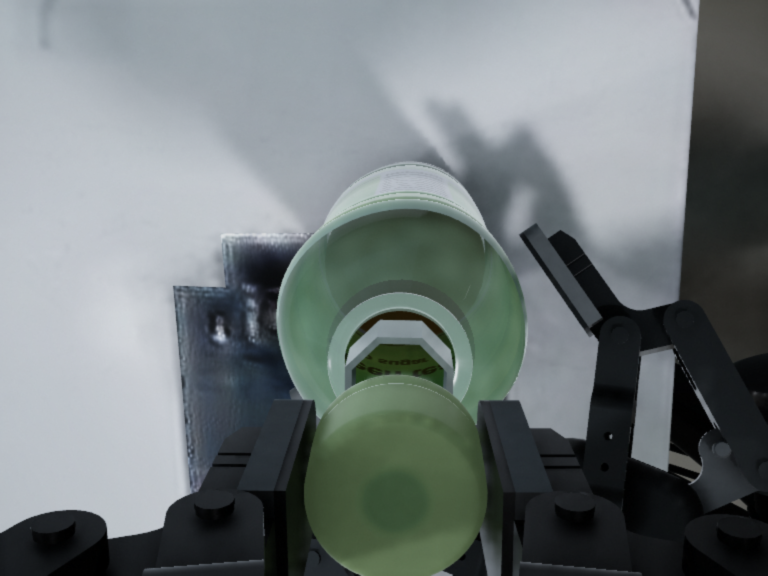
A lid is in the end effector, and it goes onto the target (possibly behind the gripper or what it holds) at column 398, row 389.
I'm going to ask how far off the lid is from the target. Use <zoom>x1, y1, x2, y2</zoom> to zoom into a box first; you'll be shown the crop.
<zoom>270, 280, 550, 560</zoom>
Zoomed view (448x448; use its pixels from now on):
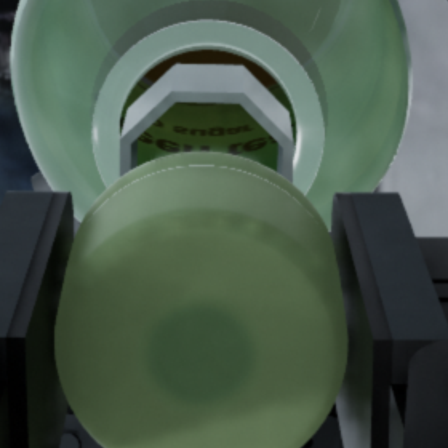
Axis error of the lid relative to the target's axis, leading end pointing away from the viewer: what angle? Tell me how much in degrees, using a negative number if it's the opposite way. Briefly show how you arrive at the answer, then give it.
If it were straight, the lid would be seen about 22° from end-on
It's seen about 23° from end-on
Its back end leans 23 - 22 = 1° away from the viewer, so its leading end points toward the viewer
So: -1
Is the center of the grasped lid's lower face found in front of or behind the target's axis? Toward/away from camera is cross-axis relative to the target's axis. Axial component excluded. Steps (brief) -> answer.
Leading end at (202, 280), target at (206, 175)
Gap along the axis ≈ 31.2 mm
Pushed straight on, it lands at (207, 187)
Its miss has a component of 11.3 px away from the viewer
Scale that way ≈ 7.43 px/mm
Offset = 11.3 / 7.43 = 1.5 mm
So: behind
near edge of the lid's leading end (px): (209, 151)
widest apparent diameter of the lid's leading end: 270 px
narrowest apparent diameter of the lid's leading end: 251 px
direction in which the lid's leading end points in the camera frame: [0.03, -0.22, 0.98]
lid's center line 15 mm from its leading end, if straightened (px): (200, 339)
